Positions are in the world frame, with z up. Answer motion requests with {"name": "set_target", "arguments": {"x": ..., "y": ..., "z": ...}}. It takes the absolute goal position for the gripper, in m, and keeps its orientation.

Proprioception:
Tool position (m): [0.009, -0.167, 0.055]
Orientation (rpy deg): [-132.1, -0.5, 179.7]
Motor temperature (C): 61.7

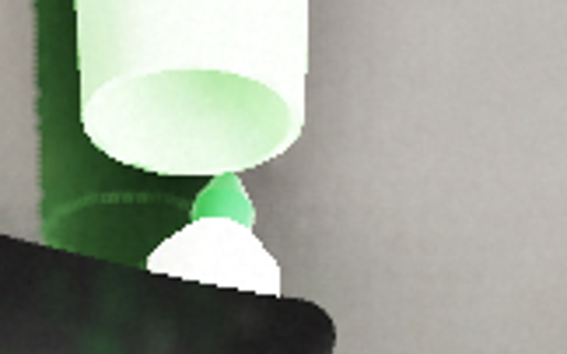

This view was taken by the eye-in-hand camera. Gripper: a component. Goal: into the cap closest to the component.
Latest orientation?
[-132.1, -0.5, 179.7]
